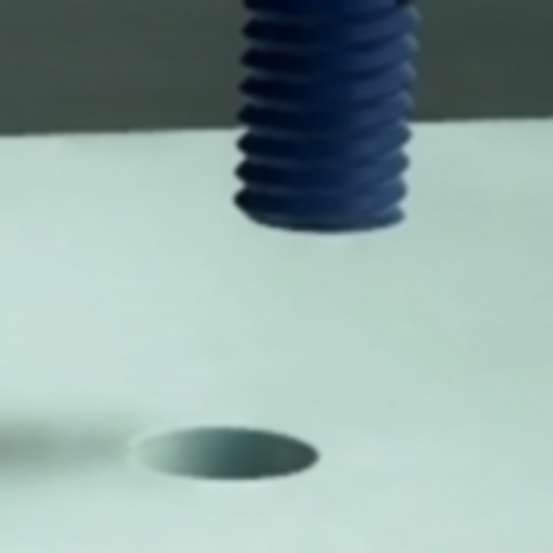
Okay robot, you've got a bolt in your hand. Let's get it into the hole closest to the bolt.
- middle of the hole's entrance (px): [222, 451]
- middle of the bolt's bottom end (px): [318, 213]
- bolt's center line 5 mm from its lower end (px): [325, 106]
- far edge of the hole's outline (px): [224, 425]
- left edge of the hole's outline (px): [128, 447]
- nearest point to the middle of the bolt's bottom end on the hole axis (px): [235, 213]
